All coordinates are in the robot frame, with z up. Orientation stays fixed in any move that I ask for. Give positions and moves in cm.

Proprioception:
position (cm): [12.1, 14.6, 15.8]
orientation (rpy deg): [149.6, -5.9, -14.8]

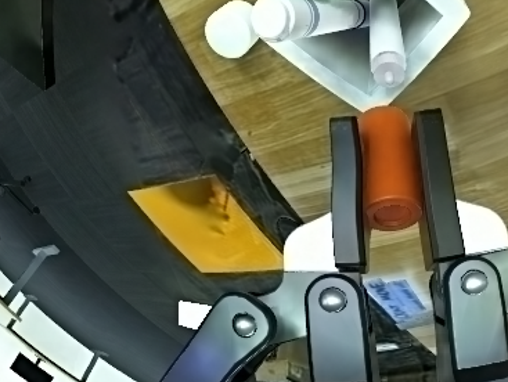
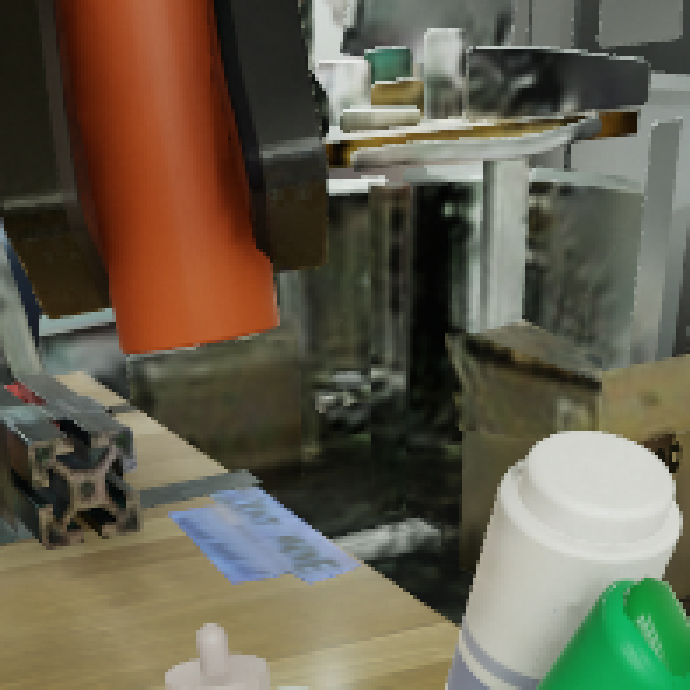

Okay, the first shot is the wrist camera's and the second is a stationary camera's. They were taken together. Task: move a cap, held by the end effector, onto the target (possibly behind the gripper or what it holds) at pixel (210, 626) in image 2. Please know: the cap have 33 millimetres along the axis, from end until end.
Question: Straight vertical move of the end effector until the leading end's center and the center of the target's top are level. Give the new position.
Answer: [12.1, 14.6, 12.7]
